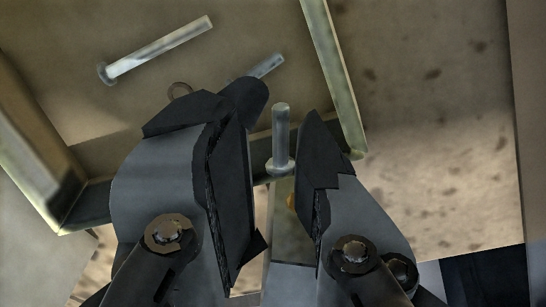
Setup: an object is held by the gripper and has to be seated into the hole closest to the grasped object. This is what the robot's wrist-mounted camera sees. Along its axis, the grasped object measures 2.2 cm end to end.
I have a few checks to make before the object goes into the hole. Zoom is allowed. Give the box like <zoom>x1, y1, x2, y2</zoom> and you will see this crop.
<zoom>220, 90, 380, 250</zoom>
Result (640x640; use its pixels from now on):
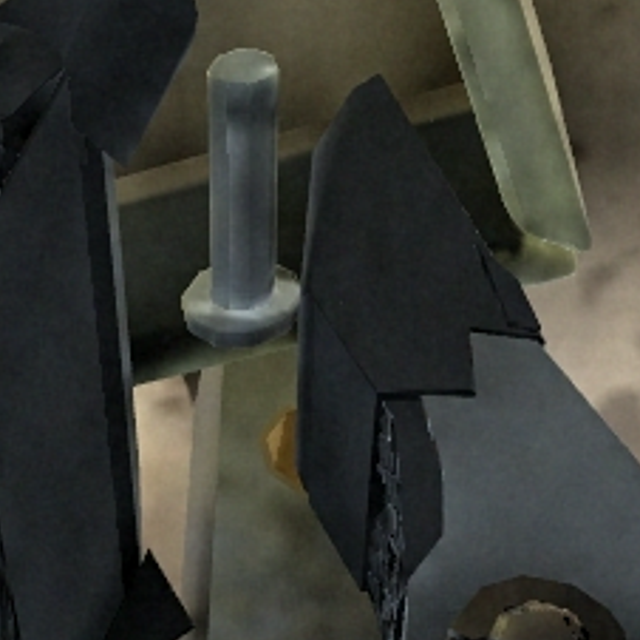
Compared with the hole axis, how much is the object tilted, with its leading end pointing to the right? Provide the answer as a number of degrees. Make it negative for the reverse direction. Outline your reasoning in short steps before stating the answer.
Leading end at x=243, y=311
20 mm back along its center line: x=243, y=98
If it were straight, that would be at x=284, y=88
The difference has a component of 37.4 px to the left
At about 13.84 px/mm, that's 37.4 / 13.84 = 2.7 mm
Its back end leans asin(2.7 / 20) = 8° that way, so its leading end points to the right
So: 8
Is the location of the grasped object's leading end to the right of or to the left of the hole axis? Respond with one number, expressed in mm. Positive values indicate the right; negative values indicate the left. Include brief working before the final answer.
Leading end at x=243, y=311, hole at x=341, y=448
Gap along the axis ≈ 10.6 mm
Pushed straight in, it lands at x=223, y=415
Its miss has a component of 122.7 px to the left
Scale that way ≈ 12.21 px/mm
Offset = 122.7 / 12.21 = 10.0 mm
So: -10.0
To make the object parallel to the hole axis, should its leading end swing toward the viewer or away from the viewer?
toward
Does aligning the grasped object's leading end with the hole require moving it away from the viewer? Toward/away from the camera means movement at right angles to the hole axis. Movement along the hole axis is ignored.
no
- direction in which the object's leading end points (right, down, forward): [0.01, 0.78, 0.63]
